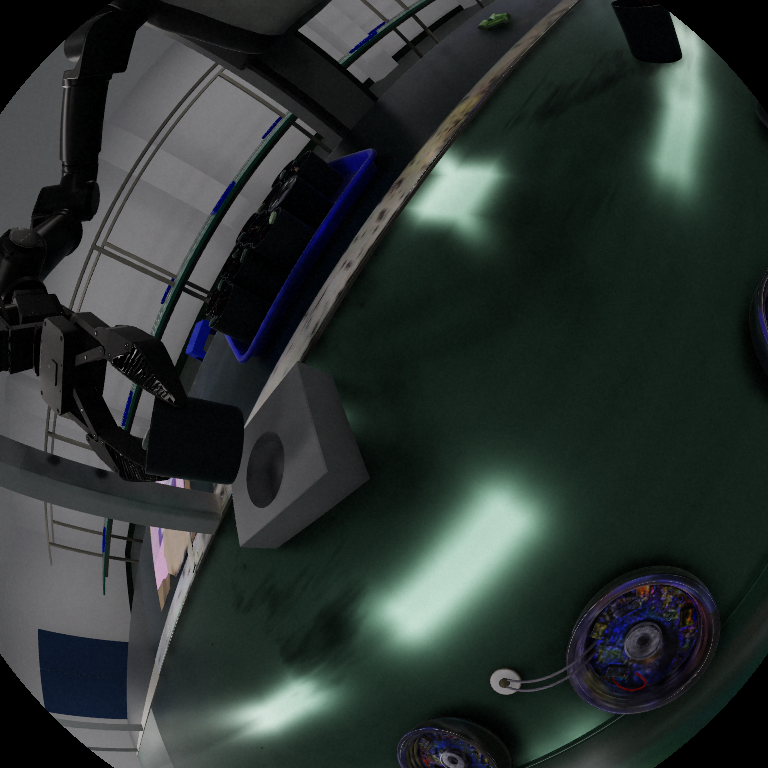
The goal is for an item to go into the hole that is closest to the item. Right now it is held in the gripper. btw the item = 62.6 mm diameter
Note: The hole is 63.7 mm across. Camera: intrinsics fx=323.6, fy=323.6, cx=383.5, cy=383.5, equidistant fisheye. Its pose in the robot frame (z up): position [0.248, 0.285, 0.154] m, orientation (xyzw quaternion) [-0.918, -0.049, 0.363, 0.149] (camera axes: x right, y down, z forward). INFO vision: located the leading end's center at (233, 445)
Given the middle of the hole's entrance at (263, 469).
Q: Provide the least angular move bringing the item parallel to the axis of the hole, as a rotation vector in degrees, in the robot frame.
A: [-6, 7, 0]
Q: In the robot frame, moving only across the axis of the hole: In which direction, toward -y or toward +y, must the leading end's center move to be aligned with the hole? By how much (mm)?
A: -y, 12.5 mm
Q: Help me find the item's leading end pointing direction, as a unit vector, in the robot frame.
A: [0.12, 0.10, -0.99]
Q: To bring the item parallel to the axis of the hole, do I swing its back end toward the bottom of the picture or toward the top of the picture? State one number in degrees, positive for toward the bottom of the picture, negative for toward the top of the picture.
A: -5
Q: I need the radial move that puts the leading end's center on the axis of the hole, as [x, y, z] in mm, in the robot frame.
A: [9.9, -12.5, 0.0]
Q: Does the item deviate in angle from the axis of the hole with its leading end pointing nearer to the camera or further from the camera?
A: nearer
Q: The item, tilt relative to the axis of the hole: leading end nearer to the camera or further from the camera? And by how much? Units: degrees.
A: nearer, 8°
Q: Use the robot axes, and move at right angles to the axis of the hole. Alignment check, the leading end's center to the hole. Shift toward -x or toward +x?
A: +x
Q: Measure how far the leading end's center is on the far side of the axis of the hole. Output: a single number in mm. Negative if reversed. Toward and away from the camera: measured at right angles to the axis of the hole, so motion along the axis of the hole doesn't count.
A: 8.8
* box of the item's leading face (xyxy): [224, 407, 245, 484]
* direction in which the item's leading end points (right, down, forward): [0.75, 0.21, 0.62]
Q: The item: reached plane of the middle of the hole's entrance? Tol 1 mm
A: no
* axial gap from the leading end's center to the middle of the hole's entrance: 26.0 mm
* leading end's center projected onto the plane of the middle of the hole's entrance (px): (261, 452)
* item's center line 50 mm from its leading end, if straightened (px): (175, 430)
